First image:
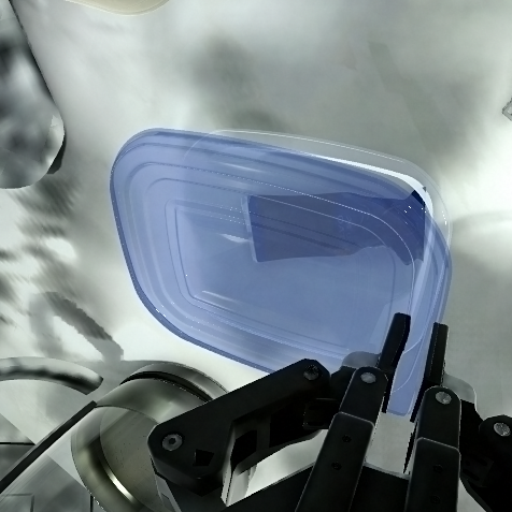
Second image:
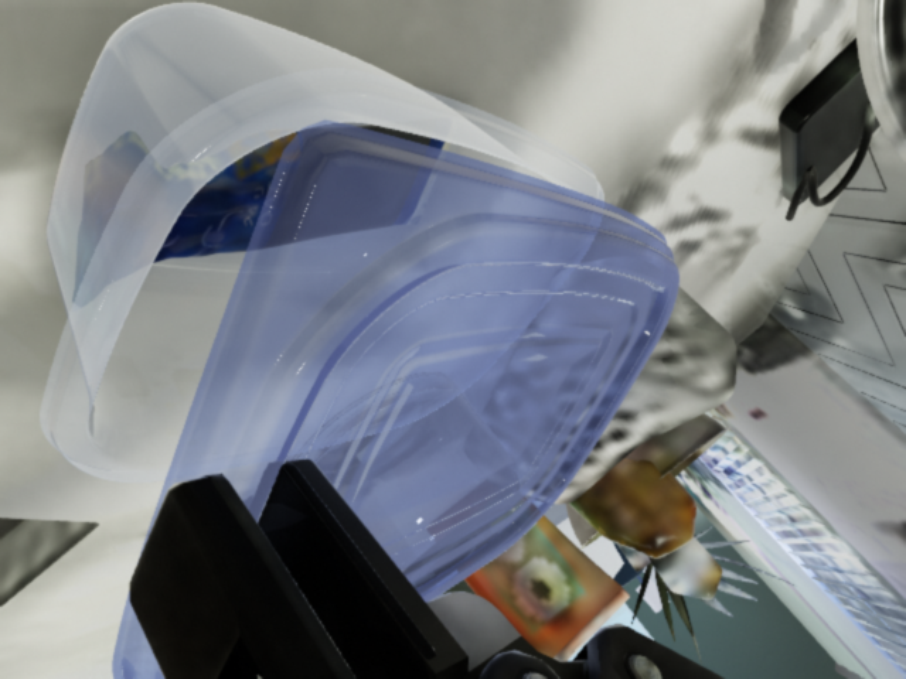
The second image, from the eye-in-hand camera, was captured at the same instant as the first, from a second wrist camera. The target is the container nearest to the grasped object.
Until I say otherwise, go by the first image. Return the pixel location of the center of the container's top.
(294,253)
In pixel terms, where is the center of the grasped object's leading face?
(264,276)
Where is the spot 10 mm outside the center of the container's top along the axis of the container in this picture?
(287,258)
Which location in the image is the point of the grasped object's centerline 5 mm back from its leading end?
(259,282)
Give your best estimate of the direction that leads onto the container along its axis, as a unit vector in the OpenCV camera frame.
[0.34, -0.38, 0.86]
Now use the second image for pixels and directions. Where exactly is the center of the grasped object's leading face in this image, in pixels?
(475,432)
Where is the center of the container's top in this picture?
(394,322)
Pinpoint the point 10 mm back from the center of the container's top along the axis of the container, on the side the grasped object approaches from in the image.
(414,349)
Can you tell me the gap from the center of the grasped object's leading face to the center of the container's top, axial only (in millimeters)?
38.4
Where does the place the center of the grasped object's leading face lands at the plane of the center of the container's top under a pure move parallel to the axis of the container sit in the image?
(391,322)
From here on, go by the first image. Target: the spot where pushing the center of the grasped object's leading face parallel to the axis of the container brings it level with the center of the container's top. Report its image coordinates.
(296,254)
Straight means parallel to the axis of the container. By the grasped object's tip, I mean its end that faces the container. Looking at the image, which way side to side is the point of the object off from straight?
Right
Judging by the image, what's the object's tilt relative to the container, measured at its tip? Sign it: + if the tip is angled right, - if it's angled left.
2.9°
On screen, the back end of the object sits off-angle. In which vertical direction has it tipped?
Down
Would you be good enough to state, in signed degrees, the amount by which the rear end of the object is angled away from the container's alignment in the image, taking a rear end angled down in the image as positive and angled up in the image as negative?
+12.8°
